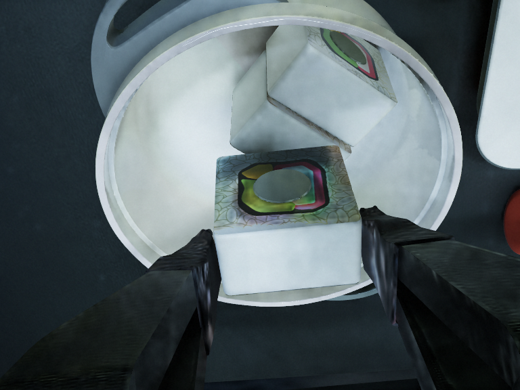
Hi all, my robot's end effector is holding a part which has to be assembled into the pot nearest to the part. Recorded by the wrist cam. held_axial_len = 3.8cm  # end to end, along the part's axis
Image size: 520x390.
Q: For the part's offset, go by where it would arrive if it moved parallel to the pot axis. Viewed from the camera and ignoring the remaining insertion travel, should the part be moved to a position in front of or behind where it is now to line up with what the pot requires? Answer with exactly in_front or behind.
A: behind

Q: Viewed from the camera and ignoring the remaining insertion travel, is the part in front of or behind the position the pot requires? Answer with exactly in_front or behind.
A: in_front

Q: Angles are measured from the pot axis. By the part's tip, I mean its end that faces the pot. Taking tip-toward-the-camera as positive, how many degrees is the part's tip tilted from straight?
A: -5 degrees

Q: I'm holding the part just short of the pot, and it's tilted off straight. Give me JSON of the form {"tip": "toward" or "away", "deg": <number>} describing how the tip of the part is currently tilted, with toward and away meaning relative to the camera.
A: {"tip": "away", "deg": 5}

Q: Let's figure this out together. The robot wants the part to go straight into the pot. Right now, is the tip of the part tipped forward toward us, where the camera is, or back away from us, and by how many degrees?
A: Back away from us, 5 degrees.
